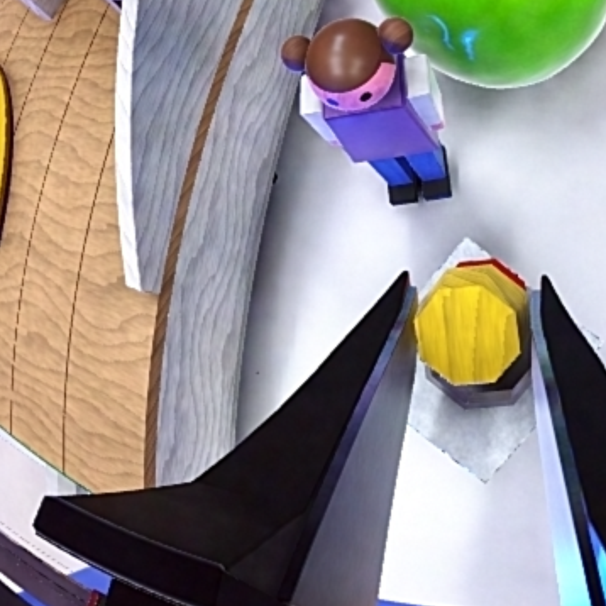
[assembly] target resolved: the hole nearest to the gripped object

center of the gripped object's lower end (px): (483, 301)
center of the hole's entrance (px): (481, 350)
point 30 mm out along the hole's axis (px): (469, 360)
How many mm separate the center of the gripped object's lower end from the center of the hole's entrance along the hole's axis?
Can't tell exactly when looking along the axis: probably 0 to 10 mm. A side view would help.
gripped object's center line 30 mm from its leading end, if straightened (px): (471, 297)
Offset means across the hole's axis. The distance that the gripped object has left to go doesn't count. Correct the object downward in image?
Yes
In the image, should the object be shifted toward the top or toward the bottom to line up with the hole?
Toward the bottom
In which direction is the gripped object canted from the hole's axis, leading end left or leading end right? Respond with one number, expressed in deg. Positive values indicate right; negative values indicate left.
0
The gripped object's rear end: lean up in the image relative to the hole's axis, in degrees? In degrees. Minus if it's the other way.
-12
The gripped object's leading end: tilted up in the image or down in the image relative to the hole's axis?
up
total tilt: 12°
